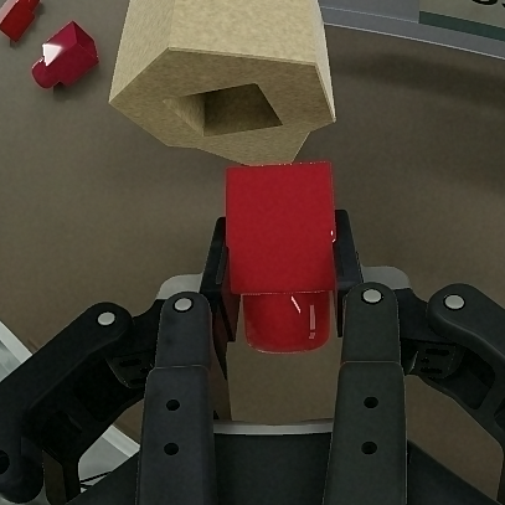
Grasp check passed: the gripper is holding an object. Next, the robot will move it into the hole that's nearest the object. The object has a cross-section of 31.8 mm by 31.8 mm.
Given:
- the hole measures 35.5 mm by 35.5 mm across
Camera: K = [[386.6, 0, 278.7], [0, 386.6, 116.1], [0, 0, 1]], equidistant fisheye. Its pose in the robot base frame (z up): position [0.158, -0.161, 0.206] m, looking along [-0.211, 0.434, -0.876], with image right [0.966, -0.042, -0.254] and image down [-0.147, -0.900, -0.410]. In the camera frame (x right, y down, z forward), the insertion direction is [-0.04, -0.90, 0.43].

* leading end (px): (281, 177)

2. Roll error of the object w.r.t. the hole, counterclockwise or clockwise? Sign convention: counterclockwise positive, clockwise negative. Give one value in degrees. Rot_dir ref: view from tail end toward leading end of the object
-10.2
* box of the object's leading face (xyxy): [225, 160, 330, 191]
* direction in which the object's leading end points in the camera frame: [-0.04, -0.91, 0.41]
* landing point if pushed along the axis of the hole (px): (278, 107)

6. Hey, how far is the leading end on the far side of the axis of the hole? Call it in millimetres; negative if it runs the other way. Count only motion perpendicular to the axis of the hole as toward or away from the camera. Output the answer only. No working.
-5

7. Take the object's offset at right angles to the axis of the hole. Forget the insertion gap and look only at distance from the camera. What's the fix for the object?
Move it away from the camera.
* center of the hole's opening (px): (225, 113)

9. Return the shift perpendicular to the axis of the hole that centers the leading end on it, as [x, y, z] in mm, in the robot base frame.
[-19.9, 0.0, 1.4]
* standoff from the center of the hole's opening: 27 mm

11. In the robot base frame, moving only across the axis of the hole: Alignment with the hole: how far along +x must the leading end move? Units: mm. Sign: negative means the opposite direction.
-20
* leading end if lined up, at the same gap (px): (225, 182)
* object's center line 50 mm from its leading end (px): (287, 328)
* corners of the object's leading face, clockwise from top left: (225, 166), (330, 160), (326, 186), (242, 191)
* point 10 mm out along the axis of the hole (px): (225, 138)

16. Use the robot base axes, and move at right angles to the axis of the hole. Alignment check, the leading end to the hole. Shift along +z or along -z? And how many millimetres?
+z, 1 mm

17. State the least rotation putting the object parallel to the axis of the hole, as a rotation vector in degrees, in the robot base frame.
[-1, 0, 1]

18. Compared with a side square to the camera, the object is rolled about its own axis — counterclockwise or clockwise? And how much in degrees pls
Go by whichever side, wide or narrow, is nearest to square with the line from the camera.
counterclockwise, 3.7°
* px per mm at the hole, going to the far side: 1.2
